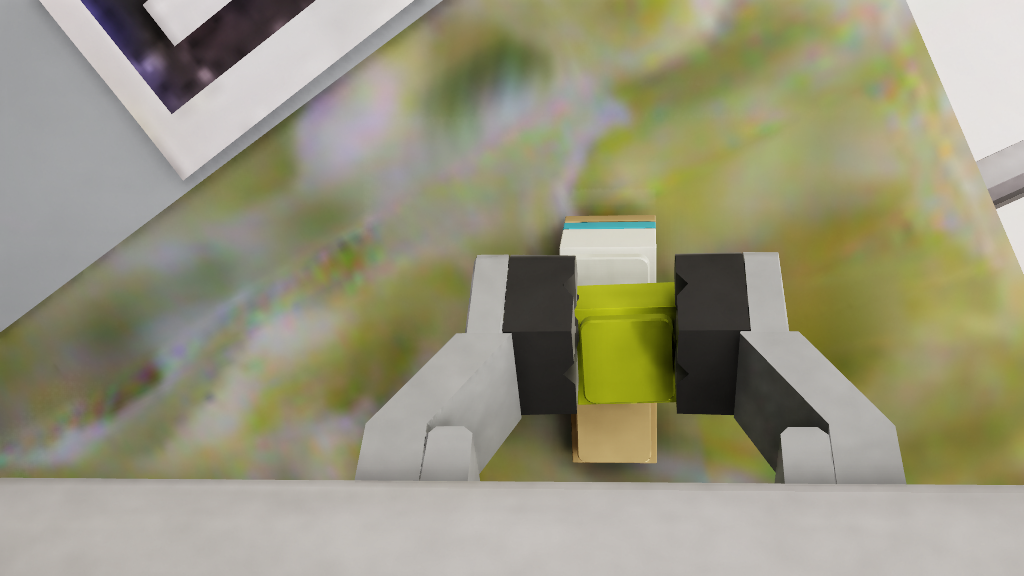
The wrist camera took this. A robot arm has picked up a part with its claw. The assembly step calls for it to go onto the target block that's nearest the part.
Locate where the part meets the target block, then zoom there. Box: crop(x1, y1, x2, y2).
crop(490, 110, 770, 390)
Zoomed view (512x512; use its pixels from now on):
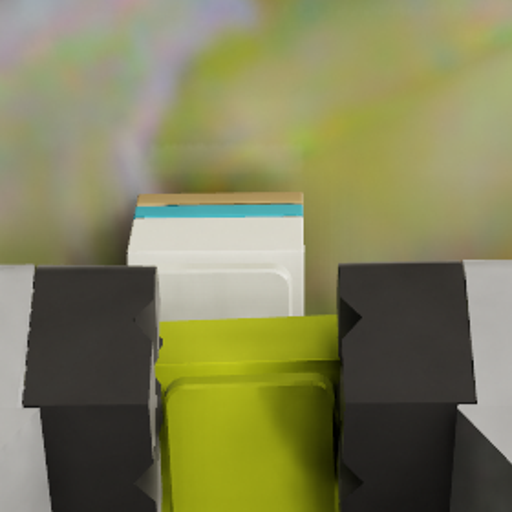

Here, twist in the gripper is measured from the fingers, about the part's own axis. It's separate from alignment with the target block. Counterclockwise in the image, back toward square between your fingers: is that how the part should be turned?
No

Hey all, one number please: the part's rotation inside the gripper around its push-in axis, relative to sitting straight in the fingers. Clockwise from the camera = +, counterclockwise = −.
-2°

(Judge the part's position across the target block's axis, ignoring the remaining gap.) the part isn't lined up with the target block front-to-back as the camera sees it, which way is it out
forward, toward the camera

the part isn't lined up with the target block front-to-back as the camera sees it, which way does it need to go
back, away from the camera

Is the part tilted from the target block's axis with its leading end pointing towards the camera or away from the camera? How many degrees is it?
towards, 1°

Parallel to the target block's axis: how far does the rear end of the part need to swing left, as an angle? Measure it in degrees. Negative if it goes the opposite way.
1

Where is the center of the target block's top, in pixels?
[216, 382]

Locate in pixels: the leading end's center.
[252, 402]

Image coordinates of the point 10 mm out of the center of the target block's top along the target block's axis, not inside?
[212, 428]

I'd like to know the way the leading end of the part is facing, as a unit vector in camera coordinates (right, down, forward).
[0.09, -0.38, 0.92]

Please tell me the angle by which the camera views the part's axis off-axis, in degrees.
24°

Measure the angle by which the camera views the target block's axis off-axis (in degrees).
23°

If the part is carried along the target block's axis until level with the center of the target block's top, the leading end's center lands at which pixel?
[254, 354]

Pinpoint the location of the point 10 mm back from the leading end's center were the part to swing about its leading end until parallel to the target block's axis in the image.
[250, 451]
